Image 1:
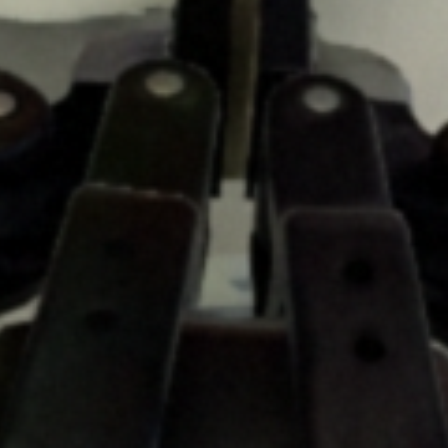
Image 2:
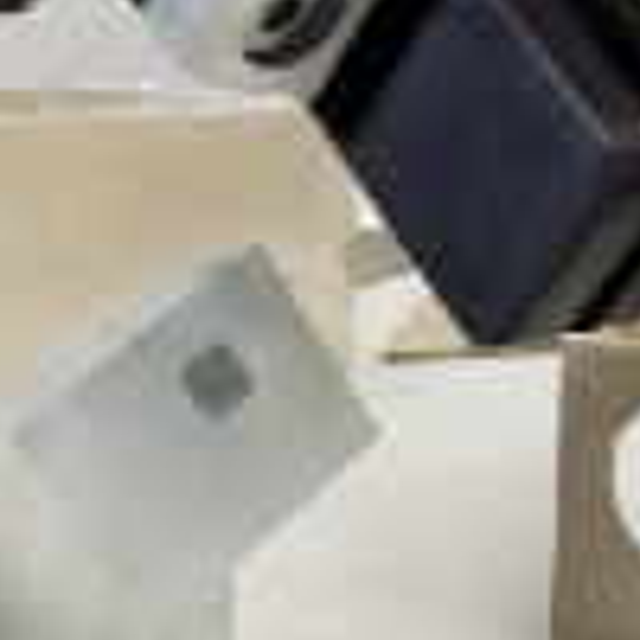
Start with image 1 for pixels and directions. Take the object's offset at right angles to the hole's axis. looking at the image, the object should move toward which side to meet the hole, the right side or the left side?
the right side
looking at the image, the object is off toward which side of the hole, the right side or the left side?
the left side
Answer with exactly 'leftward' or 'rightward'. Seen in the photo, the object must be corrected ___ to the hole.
rightward
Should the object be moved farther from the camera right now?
Yes
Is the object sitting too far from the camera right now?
No
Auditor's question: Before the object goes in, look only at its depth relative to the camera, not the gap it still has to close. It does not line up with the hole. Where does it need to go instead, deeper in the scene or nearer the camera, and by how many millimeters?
Deeper in the scene, 6.8 mm
